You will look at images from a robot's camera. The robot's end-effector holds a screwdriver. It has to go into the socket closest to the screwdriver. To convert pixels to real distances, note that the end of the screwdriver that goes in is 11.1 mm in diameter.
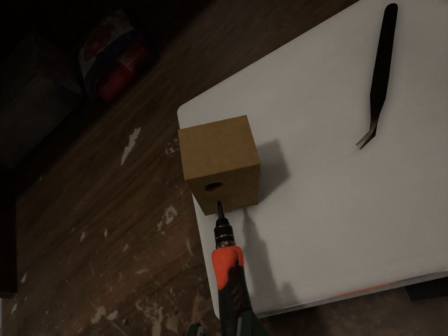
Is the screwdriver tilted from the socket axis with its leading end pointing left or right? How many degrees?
2° right
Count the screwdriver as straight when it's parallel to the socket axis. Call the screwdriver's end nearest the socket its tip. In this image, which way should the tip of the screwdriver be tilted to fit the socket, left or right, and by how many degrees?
Left, 2 degrees
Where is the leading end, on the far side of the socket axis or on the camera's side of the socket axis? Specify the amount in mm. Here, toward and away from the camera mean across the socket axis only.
18.6 mm to the far side
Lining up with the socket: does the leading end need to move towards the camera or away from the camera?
towards
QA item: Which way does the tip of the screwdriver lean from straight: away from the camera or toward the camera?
The tip leans 5° away from the camera.
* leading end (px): (218, 200)
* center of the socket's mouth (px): (214, 187)
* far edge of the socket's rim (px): (215, 191)
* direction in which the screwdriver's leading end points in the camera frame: [-0.15, -0.84, 0.53]
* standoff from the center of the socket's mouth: 1.4 mm
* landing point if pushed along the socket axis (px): (218, 198)
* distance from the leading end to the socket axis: 18.7 mm
